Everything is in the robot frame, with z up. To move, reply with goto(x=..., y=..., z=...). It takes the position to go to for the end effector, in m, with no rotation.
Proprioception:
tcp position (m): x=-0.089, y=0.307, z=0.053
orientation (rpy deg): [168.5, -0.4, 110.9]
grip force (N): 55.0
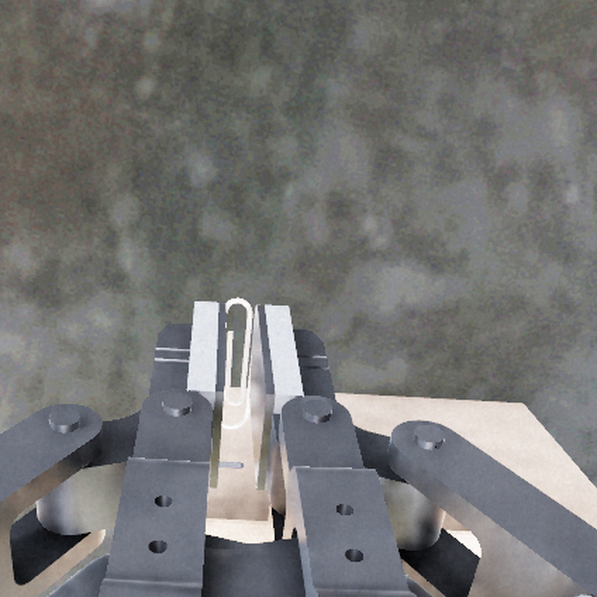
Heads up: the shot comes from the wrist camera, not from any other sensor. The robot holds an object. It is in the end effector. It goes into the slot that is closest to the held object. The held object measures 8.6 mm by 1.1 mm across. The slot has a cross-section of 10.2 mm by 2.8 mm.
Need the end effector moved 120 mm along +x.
goto(x=0.031, y=0.307, z=0.053)
